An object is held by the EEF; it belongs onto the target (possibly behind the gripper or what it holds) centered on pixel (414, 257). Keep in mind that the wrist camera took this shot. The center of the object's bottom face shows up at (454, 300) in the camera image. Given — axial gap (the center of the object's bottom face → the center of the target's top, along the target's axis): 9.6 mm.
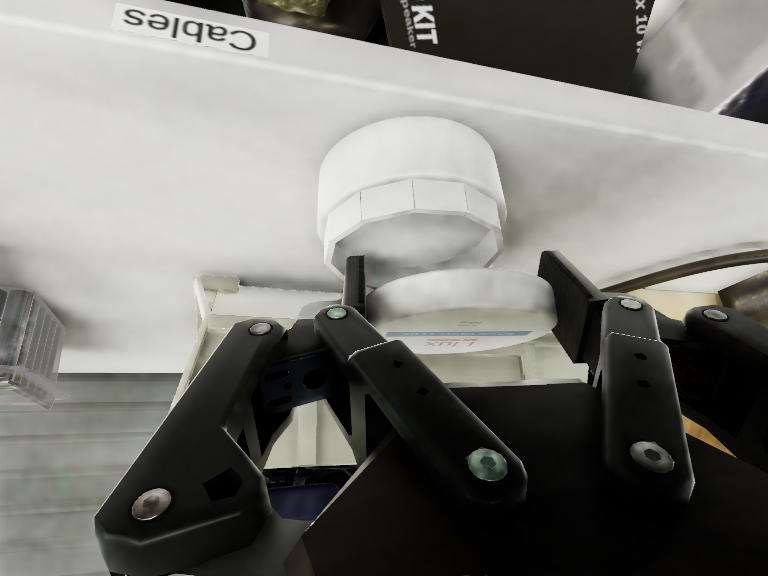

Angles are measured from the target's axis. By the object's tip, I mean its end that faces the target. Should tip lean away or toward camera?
away

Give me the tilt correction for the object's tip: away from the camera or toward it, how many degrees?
Away from the camera, 3°

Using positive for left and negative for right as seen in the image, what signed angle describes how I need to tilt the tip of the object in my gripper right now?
2°

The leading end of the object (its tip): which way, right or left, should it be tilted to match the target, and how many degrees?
Left, 2°

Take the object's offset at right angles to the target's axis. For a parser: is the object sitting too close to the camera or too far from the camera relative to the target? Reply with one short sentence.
It is too far from the camera.

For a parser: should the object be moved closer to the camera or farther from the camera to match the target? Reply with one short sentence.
It should be moved closer to the camera.

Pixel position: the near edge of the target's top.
(405, 210)

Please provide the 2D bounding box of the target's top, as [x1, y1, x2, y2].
[325, 209, 504, 290]

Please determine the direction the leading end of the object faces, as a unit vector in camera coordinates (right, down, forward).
[-0.04, -0.94, 0.33]

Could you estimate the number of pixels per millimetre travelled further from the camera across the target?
1.4

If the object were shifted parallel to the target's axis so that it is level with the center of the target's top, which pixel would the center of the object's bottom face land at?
(451, 274)
